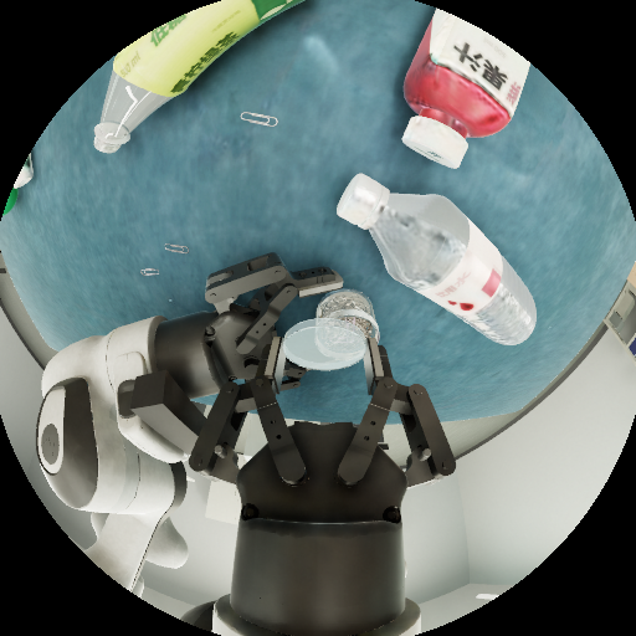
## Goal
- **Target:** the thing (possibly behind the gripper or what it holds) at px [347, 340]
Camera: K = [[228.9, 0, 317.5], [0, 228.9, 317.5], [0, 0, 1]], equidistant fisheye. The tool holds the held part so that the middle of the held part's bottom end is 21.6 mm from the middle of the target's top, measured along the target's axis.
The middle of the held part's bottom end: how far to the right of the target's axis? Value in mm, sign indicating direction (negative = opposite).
-18.5
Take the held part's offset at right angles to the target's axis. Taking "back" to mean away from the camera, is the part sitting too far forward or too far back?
too far forward
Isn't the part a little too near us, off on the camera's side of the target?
Yes
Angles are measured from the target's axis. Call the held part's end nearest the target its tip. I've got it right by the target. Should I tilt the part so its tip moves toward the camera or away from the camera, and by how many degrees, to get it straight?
Tip away from the camera, 10.1°
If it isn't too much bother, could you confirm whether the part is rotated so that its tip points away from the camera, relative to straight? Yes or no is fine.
No
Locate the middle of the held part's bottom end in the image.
(324,343)
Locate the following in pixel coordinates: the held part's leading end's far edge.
(327,363)
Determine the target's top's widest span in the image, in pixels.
65 px
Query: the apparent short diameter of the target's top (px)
45 px
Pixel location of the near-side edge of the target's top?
(347,315)
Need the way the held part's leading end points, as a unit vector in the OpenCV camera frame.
[0.03, -0.77, 0.64]
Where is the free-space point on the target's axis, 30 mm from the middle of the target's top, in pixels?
(349,367)
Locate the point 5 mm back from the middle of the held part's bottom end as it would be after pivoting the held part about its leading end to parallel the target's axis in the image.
(324,348)
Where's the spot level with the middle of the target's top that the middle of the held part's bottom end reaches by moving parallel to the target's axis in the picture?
(324,324)
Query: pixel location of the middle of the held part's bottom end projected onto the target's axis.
(349,359)
